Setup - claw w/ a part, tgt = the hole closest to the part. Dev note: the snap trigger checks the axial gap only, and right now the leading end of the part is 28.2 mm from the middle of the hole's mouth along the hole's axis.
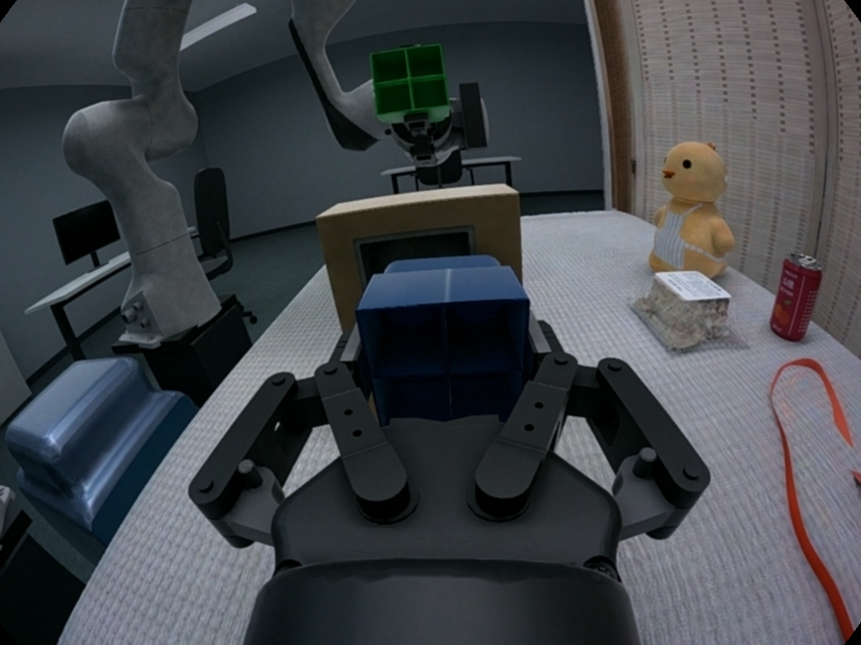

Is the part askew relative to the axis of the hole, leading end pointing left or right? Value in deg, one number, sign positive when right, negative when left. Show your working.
Leading end at (445, 310)
50 mm back along its center line: (446, 363)
If it were straight, that would be at (446, 362)
The difference has a component of 0.0 px left
At about 2.42 px/mm, that's 0.0 / 2.42 = 0.0 mm
Its back end leans asin(0.0 / 50) = 0° that way
Answer: 0

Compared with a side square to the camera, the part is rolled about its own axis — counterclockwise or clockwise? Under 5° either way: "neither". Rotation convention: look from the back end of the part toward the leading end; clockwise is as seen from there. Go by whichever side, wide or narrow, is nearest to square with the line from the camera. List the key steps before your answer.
Across its leading end, its midline runs from (389, 313) to (501, 307)
Square to the camera, that would run from (389, 311) to (500, 309)
So it's rolled about 3° counterclockwise
Answer: neither

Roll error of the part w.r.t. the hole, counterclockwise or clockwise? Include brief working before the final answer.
Across its leading end, its midline runs from (389, 313) to (501, 307)
Matched to the hole, that would run from (390, 315) to (501, 305)
So it's rolled about 2° clockwise
Answer: Clockwise

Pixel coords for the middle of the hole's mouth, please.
(420, 288)

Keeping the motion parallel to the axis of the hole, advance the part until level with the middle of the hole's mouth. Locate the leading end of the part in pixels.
(444, 290)

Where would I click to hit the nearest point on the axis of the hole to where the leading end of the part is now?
(417, 308)
